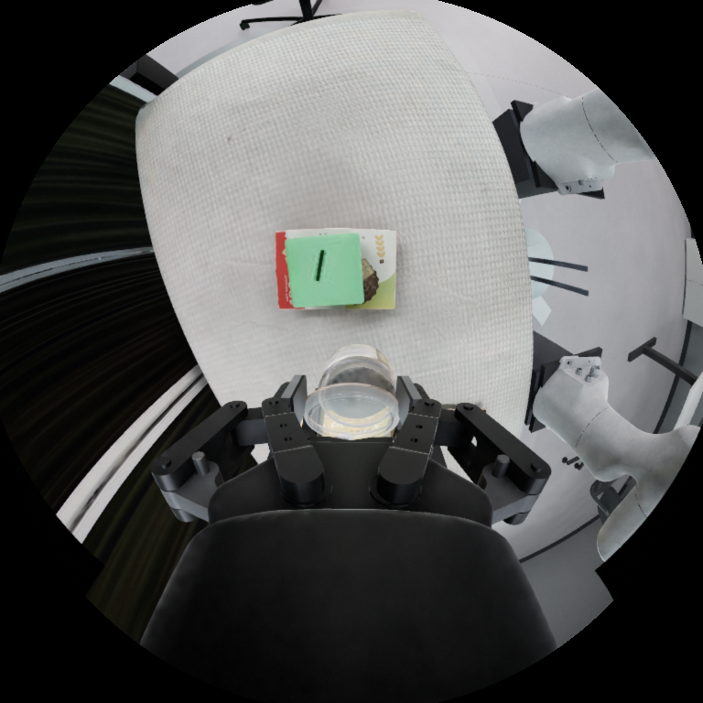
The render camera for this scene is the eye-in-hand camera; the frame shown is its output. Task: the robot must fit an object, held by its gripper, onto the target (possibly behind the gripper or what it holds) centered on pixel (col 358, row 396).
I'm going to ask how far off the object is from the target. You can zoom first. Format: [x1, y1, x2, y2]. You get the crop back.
[230, 310, 420, 500]
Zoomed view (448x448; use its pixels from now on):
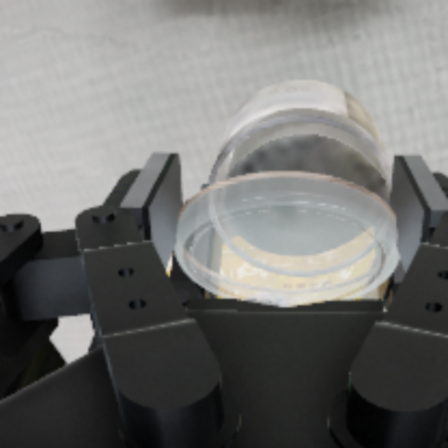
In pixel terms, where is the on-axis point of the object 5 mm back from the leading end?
[287, 255]
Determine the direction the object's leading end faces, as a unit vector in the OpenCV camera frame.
[0.02, -0.70, 0.71]
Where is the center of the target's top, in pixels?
[302, 204]
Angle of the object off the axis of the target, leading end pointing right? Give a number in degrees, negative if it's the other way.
1
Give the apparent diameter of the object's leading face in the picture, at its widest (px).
226 px
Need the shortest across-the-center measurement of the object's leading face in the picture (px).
120 px
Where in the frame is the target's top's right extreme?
[398, 203]
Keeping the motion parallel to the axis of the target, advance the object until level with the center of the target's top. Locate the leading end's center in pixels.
[288, 204]
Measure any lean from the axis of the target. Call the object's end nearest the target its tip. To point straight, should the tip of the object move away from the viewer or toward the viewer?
away
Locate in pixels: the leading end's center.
[287, 239]
